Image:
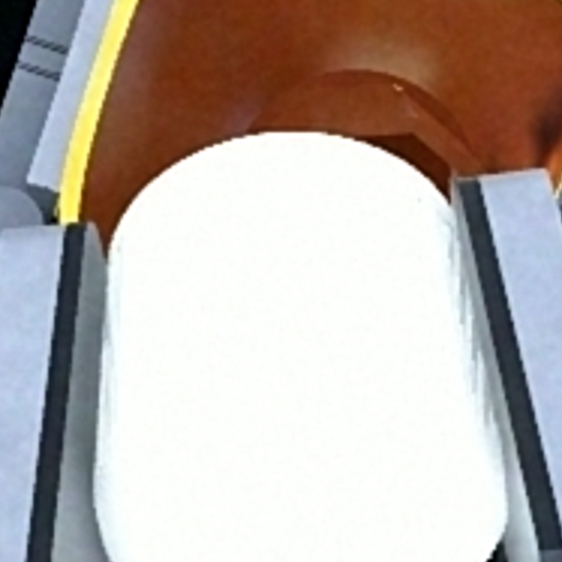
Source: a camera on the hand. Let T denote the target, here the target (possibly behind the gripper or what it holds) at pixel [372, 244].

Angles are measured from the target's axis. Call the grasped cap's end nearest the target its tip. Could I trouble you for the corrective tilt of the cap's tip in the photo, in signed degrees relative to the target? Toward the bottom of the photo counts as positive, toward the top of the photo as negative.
+27°

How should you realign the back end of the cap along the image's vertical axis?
Tilt it up

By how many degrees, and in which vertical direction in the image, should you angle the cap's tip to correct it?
27° down

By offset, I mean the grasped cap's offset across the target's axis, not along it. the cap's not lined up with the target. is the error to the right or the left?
to the left
